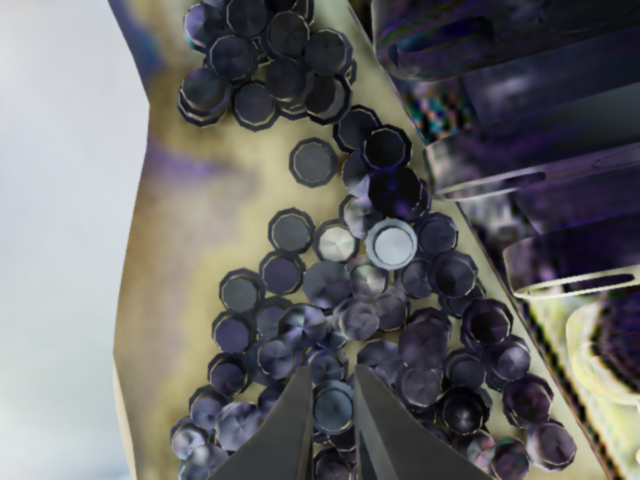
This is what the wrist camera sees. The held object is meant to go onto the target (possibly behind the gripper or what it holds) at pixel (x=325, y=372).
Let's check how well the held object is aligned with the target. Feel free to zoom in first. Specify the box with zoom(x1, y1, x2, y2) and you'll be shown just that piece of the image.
zoom(290, 330, 410, 450)
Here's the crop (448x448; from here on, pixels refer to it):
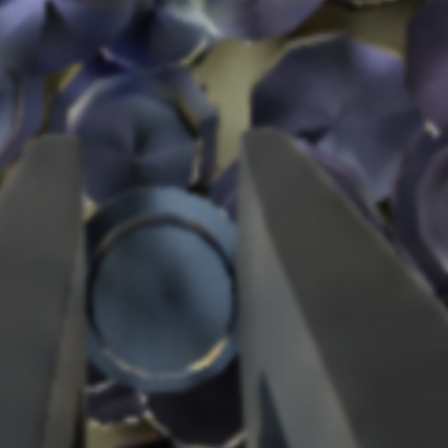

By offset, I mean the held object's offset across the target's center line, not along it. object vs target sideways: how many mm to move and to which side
1.6 mm, left

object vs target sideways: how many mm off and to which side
1.6 mm, right

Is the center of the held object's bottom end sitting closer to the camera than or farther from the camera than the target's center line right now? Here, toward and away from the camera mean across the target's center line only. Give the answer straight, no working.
farther

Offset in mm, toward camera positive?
-5.7 mm

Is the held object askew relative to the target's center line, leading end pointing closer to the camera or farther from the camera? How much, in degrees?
farther, 18 deg

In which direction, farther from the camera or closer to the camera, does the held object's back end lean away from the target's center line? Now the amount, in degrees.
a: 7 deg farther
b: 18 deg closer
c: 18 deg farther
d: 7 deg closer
b
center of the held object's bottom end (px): (159, 285)
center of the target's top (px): (132, 157)
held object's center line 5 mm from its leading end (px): (162, 299)
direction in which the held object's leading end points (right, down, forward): [-0.01, 0.18, 0.98]
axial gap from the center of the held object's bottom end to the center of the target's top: 7.8 mm
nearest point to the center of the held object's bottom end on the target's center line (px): (133, 205)
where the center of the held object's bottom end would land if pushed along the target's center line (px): (157, 232)
